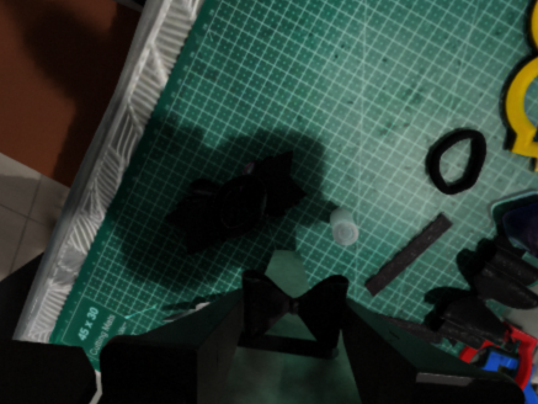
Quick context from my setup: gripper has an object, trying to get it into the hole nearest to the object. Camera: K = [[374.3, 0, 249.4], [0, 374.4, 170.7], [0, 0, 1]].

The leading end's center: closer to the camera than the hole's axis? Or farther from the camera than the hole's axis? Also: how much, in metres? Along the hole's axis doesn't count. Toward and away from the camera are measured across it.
Farther, 0.0008 m
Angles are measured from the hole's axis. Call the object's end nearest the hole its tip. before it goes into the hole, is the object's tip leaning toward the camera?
no
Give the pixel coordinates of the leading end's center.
(289,338)
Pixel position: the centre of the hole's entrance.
(281,344)
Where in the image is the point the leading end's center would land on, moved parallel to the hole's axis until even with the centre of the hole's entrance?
(289,344)
